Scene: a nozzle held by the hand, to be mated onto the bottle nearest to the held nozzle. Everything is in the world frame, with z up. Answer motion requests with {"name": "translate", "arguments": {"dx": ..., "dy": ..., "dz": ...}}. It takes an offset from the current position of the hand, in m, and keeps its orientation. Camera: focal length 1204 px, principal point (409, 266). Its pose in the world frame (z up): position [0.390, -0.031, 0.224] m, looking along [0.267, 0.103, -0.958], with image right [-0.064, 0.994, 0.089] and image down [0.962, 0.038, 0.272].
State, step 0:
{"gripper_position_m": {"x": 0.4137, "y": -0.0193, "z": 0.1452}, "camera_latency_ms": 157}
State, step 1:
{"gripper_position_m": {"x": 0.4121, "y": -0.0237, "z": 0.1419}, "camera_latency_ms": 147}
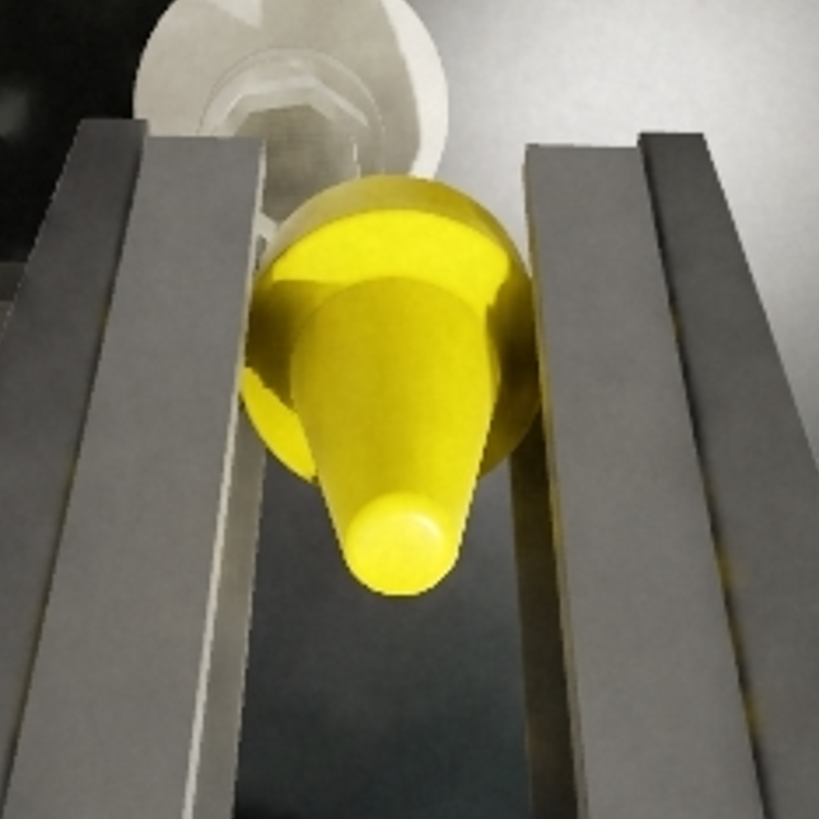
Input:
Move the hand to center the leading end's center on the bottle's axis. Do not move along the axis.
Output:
{"name": "translate", "arguments": {"dx": -0.0055, "dy": -0.0076, "dz": 0.0000}}

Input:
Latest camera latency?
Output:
147 ms

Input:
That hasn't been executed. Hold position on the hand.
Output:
{"name": "translate", "arguments": {"dx": 0.0000, "dy": 0.0000, "dz": 0.0000}}
